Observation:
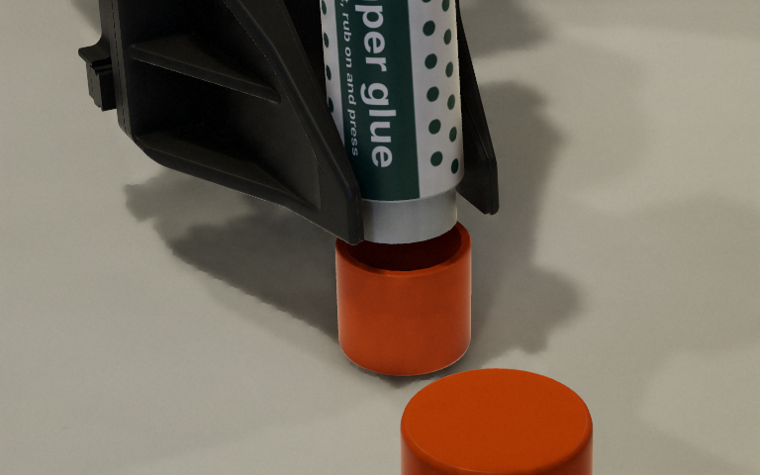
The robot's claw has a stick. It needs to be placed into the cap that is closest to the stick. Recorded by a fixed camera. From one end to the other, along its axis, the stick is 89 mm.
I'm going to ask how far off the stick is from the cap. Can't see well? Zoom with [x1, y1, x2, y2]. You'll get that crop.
[140, 0, 590, 450]
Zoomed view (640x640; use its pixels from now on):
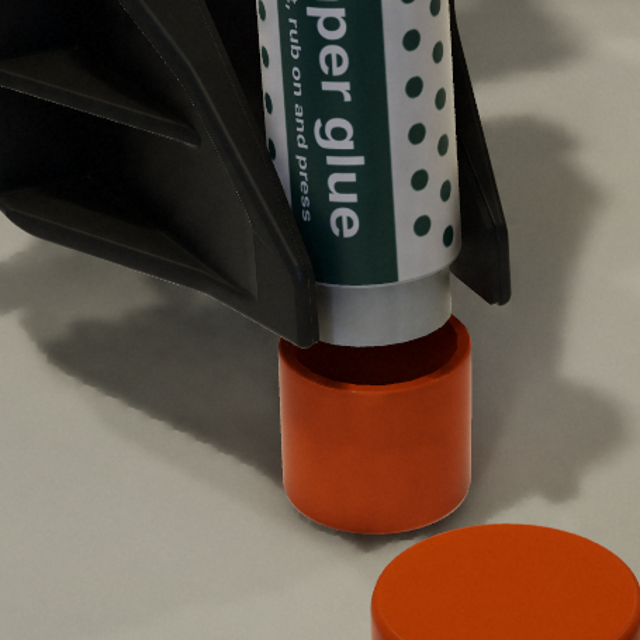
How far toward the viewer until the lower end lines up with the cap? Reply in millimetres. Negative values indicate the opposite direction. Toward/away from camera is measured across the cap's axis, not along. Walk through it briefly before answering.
Lower end at (372, 314), cap at (374, 341)
Gap along the axis ≈ 4.6 mm
Pushed straight in, it lands at (373, 341)
Its miss has a component of 0.6 px away from the viewer
Scale that way ≈ 3.48 px/mm
Offset = 0.6 / 3.48 = 0.2 mm
Answer: 0.2
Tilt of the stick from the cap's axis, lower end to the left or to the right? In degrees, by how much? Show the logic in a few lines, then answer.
Lower end at (372, 314)
30 mm back along its center line: (360, 124)
If it were straight, that would be at (369, 135)
The difference has a component of 8.8 px to the left
At about 6.92 px/mm, that's 8.8 / 6.92 = 1.3 mm
Its rear end leans asin(1.3 / 30) = 2° that way, so its lower end points to the right
Answer: 2° right
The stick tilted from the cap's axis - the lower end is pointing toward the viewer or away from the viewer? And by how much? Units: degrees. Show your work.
If it were straight, the stick would be seen about 59° from end-on
It's seen about 66° from end-on
Its rear end leans 66 - 59 = 7° away from the viewer, so its lower end points toward the viewer
Answer: 7° toward
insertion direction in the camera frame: [0.02, 0.86, 0.52]
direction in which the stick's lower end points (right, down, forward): [0.06, 0.91, 0.40]
